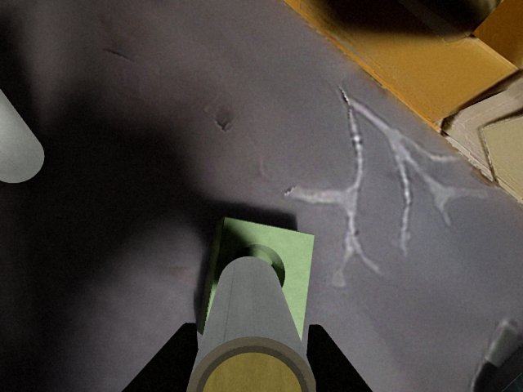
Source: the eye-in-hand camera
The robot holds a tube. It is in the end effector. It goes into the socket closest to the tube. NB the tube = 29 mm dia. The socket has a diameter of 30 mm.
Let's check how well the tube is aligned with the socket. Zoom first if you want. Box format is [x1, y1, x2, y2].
[150, 122, 420, 392]
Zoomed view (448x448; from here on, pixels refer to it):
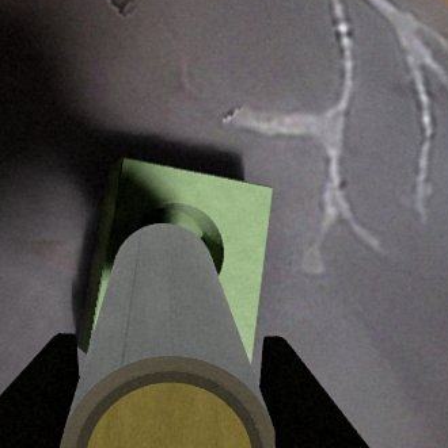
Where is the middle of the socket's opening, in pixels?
x=177, y=252
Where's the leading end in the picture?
x=163, y=273
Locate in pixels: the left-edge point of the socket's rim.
x=128, y=251
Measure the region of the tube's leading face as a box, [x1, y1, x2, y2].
[112, 223, 213, 323]
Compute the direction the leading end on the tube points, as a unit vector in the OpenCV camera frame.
[-0.04, -0.02, 1.00]
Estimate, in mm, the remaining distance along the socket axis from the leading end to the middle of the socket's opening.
Unclear from nearly end-on: probably 1 to 23 mm. A look from the side would settle it.
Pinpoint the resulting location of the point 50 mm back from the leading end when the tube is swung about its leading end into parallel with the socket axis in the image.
x=217, y=275
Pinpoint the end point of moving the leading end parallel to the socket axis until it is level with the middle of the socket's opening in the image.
x=154, y=273
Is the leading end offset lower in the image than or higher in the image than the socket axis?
lower
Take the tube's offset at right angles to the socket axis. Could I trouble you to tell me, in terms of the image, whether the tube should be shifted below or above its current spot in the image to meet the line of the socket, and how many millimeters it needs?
Above, 6.3 mm
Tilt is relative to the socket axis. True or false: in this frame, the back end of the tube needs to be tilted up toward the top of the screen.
True
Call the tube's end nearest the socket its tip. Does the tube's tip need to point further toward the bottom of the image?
Yes
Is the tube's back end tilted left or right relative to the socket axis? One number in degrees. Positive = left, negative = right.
13
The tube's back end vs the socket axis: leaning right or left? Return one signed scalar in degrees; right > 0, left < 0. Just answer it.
-13
